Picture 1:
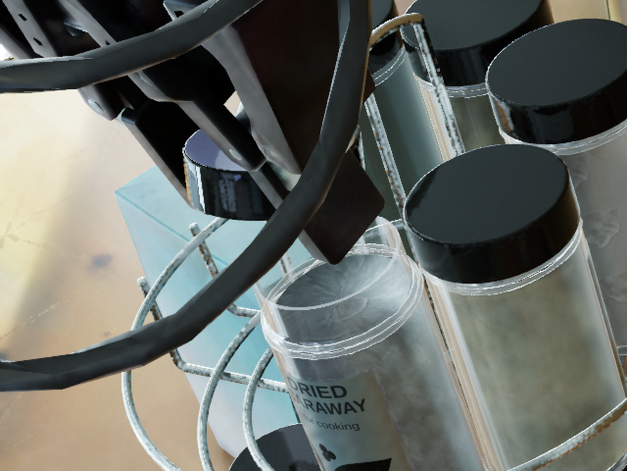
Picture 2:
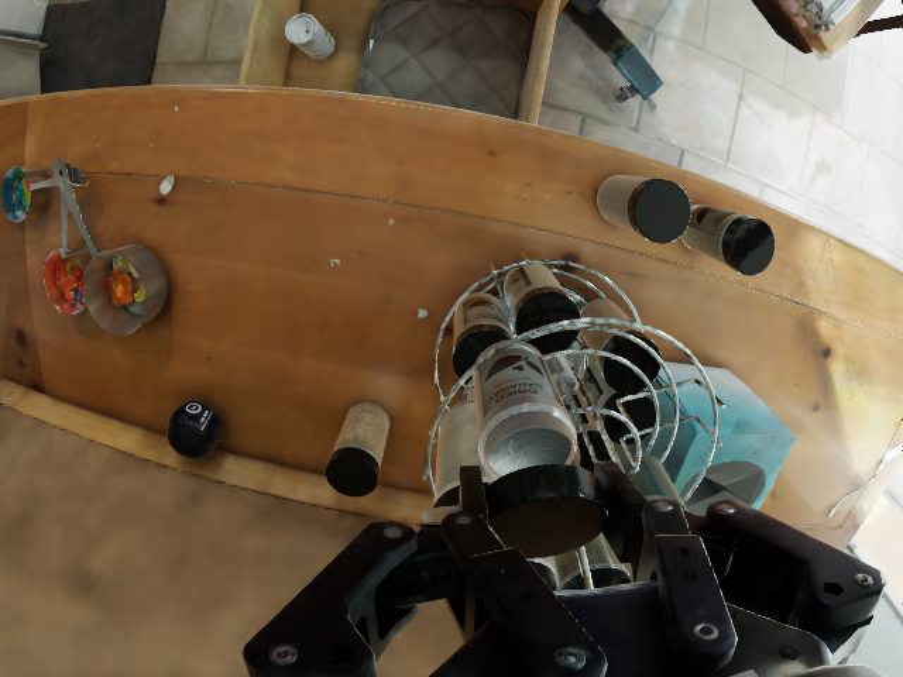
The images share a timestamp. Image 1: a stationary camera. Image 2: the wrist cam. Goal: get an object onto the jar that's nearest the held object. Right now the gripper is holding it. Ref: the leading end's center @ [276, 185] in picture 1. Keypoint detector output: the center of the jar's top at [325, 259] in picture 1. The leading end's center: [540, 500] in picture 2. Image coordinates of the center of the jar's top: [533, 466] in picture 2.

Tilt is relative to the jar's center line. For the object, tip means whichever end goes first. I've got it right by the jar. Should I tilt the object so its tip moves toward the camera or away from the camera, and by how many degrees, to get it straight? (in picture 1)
Tip away from the camera, 9°
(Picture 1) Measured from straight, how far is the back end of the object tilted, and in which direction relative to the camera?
9°, away from the camera
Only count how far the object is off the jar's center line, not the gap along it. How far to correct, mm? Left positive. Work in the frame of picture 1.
-4.8 mm
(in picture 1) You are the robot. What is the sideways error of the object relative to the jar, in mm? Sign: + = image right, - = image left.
-4.8 mm
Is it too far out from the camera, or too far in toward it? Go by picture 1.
Too far in toward the camera, 5.4 mm.
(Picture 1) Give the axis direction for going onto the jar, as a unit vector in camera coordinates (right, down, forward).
[0.30, 0.79, 0.54]
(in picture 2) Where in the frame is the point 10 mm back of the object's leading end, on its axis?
[543, 525]
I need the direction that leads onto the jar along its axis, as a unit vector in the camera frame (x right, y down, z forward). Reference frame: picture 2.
[0.01, -0.37, 0.93]
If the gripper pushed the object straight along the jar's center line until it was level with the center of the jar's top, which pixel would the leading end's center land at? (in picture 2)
[529, 453]
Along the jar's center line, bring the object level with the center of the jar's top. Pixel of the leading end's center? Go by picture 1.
[312, 277]
